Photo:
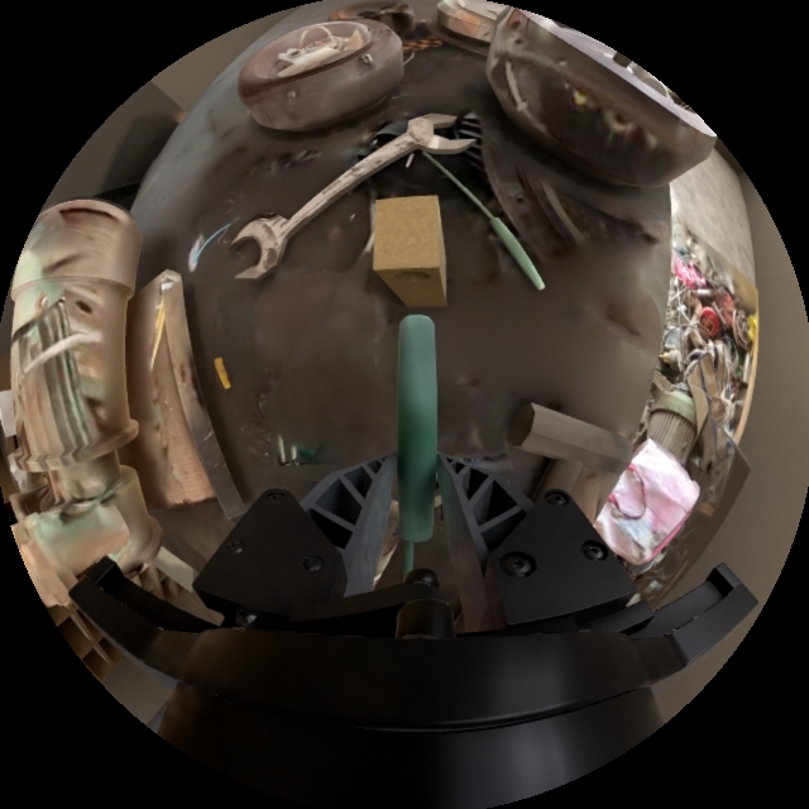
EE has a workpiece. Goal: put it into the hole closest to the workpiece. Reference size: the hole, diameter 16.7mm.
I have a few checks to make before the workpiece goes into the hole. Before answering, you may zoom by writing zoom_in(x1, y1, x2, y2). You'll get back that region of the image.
zoom_in(270, 220, 540, 490)
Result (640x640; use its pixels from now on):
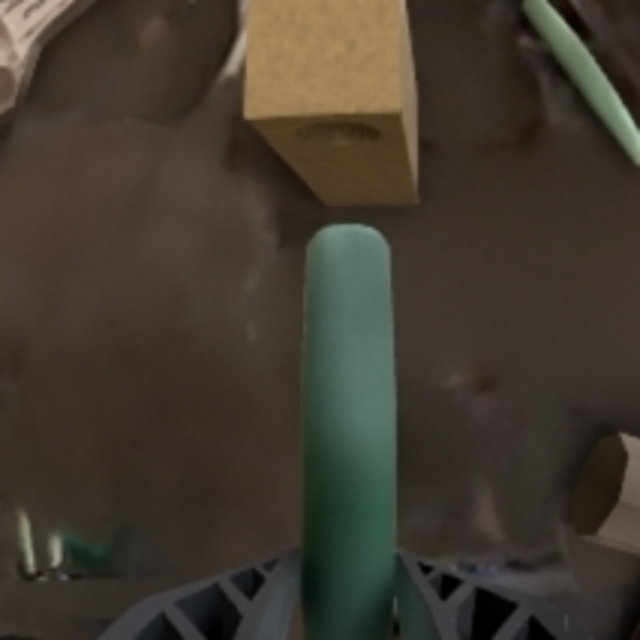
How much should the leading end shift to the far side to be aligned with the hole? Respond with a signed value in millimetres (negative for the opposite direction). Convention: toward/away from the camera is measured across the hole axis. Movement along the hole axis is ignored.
16.0
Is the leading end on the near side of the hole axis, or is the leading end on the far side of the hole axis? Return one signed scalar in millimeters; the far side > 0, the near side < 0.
-16.0
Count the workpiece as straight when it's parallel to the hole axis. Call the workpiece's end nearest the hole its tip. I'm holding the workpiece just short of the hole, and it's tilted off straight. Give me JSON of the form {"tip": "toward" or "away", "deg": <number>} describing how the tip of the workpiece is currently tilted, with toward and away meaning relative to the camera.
{"tip": "away", "deg": 8}
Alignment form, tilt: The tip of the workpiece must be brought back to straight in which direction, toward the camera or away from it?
The tip must be brought back 8° toward the camera.
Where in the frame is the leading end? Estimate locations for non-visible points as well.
(347, 227)
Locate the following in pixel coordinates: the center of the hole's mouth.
(338, 133)
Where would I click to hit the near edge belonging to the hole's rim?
(337, 121)
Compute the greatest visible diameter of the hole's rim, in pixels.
85 px
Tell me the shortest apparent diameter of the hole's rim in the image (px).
24 px
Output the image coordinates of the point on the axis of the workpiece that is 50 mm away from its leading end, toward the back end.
(346, 520)
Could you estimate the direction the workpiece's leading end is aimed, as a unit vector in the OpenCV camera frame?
[0.01, -1.00, -0.02]
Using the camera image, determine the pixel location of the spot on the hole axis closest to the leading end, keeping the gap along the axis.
(337, 240)
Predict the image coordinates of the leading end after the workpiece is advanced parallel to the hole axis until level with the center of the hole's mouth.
(348, 108)
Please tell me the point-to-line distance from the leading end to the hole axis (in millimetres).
16.1 mm
